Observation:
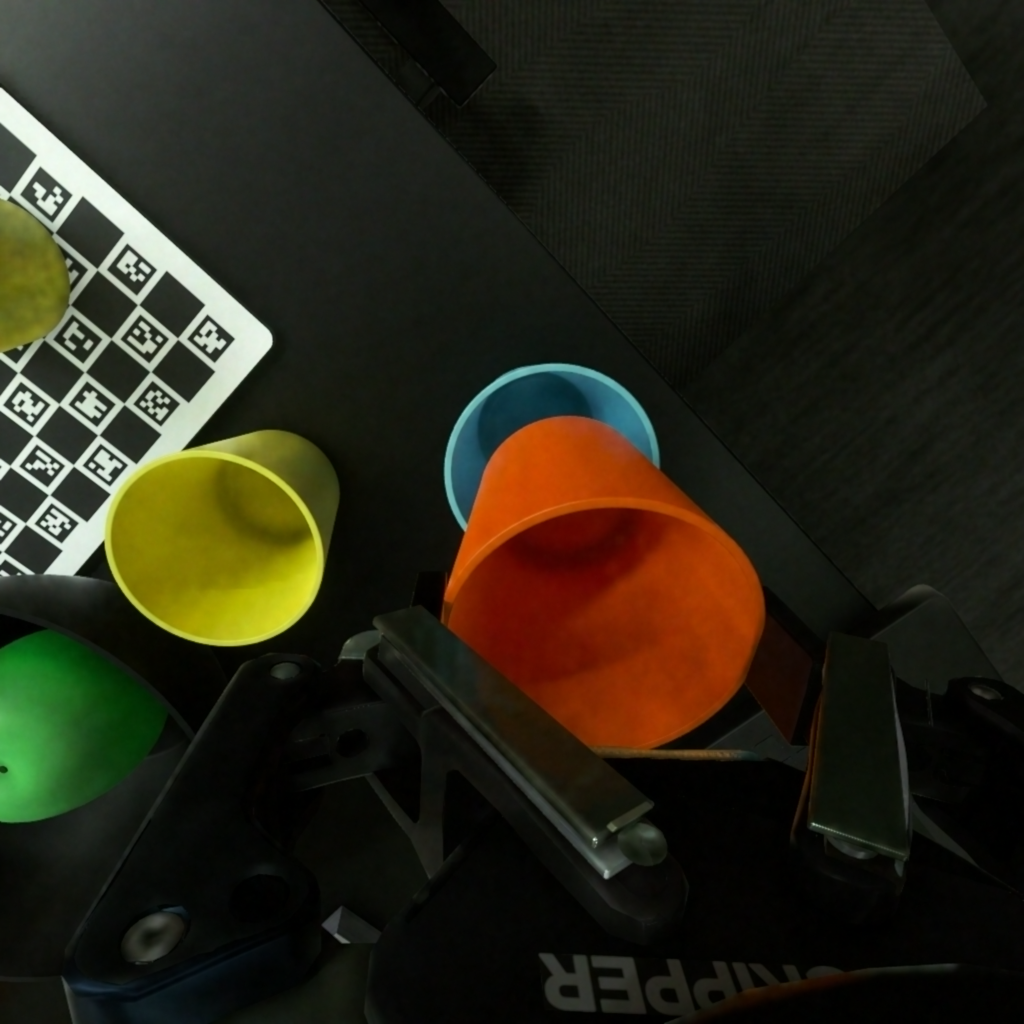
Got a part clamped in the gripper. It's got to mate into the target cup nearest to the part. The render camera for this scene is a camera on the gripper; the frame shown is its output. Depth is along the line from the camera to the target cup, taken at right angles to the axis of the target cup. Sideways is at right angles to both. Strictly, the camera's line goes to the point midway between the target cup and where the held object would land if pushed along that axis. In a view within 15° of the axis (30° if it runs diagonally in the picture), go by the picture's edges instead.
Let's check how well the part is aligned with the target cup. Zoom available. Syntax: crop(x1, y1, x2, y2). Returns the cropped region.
crop(350, 290, 770, 710)
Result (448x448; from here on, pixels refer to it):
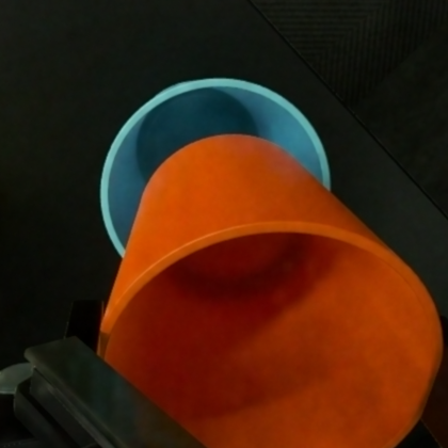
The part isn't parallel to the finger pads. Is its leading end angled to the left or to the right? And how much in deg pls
0 degrees
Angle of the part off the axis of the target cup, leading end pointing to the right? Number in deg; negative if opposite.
4
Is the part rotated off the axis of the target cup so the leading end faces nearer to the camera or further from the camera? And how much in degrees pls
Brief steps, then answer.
Leading end at (227, 217)
50 mm back along its center line: (249, 302)
If it were straight, that would be at (252, 277)
The difference has a component of 22.8 px further from the camera
At about 3.5 px/mm, that's 22.8 / 3.5 = 6.5 mm
Its back end leans asin(6.5 / 50) = 7° that way, so its leading end points nearer to the camera
=> nearer, 7 degrees
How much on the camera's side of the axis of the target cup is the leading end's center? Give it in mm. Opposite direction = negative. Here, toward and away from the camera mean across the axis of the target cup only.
-4.8
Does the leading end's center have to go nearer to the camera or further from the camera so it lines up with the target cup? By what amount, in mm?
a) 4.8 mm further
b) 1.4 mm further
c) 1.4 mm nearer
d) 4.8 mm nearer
d
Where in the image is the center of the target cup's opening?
(216, 195)
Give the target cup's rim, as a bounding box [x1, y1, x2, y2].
[108, 87, 323, 294]
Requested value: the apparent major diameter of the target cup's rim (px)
217 px
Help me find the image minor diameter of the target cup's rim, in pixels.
205 px
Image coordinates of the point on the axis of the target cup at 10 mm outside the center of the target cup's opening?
(220, 204)
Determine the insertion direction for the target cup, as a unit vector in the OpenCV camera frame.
[-0.05, -0.34, 0.94]
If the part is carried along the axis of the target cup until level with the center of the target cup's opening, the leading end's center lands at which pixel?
(223, 207)
